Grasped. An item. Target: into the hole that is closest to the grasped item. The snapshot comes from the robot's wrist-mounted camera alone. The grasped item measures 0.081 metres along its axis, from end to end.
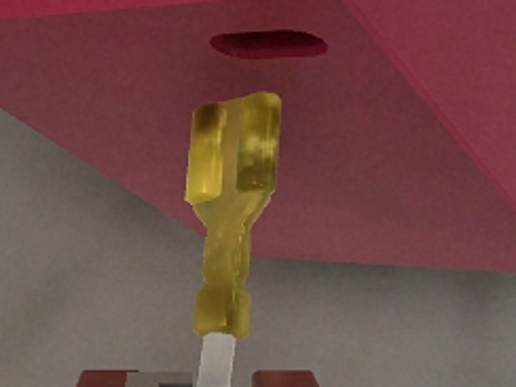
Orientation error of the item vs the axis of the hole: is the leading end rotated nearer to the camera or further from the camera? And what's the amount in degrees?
further, 8.4°

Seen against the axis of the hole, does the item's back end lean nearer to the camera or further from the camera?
nearer

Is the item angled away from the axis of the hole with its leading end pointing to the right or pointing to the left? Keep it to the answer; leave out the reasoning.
left

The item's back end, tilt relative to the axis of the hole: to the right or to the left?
right

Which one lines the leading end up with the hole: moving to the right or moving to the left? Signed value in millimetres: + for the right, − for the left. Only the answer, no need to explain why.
1

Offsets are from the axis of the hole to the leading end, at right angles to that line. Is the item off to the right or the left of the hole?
It's off to the left.

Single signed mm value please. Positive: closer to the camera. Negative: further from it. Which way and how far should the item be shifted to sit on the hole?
7

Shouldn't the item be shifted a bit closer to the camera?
Yes

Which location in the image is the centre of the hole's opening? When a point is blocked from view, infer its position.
(267, 45)

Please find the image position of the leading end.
(236, 98)

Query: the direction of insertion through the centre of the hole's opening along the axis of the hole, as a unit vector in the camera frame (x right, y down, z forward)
[0.21, -0.97, 0.10]

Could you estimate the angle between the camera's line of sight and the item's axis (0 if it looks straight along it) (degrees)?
61.1°

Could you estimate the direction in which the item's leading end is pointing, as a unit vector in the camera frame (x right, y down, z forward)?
[0.05, -0.97, 0.24]

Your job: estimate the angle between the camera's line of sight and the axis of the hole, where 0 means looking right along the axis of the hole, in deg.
66.5°

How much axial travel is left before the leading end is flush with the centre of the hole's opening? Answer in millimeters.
2 mm

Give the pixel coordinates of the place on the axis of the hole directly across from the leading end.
(263, 66)

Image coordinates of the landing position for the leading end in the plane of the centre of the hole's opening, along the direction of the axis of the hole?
(240, 78)
